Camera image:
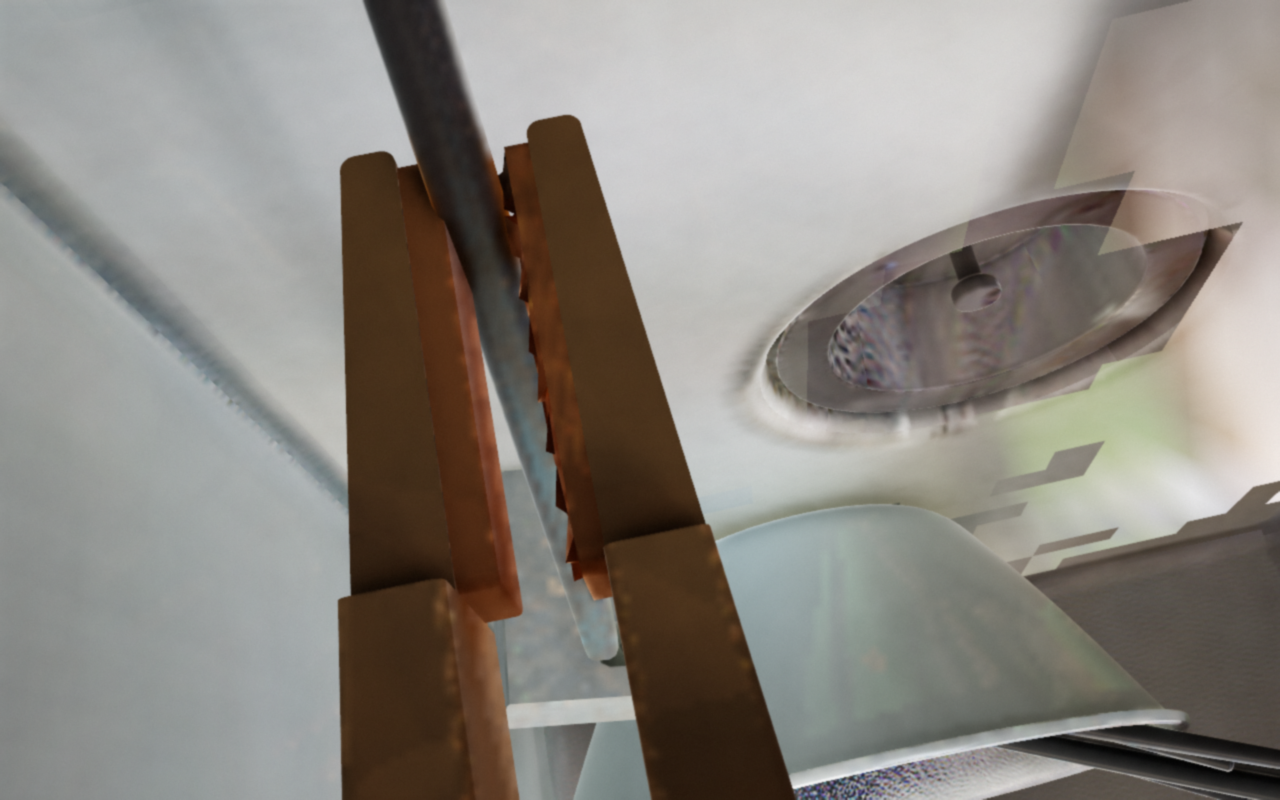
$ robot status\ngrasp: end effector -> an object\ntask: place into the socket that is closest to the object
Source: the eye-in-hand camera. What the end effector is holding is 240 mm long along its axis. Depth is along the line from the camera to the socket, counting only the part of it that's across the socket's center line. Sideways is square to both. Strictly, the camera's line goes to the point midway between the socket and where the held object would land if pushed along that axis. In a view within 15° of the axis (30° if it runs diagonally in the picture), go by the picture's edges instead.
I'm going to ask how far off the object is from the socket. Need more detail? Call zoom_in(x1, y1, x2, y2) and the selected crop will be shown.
zoom_in(510, 580, 680, 750)
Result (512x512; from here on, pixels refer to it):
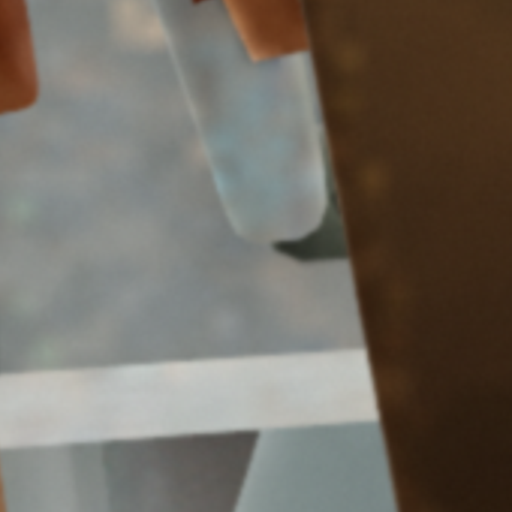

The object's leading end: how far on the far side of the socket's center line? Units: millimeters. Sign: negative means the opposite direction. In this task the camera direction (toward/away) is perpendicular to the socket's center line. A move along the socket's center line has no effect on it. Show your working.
Leading end at (275,188), socket at (321,191)
Gap along the axis ≈ 22.2 mm
Pushed straight in, it lands at (235,265)
Its miss has a component of 106.5 px to the near side
Scale that way ≈ 12.28 px/mm
Offset = 106.5 / 12.28 = 8.7 mm
Final answer: -8.7

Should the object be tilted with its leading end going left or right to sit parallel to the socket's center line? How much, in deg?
8° left

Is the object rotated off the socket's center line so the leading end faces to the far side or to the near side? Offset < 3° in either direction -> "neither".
far side
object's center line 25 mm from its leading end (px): (254,118)
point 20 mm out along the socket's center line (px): (362,119)
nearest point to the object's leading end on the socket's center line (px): (367,111)
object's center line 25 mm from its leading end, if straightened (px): (328,88)
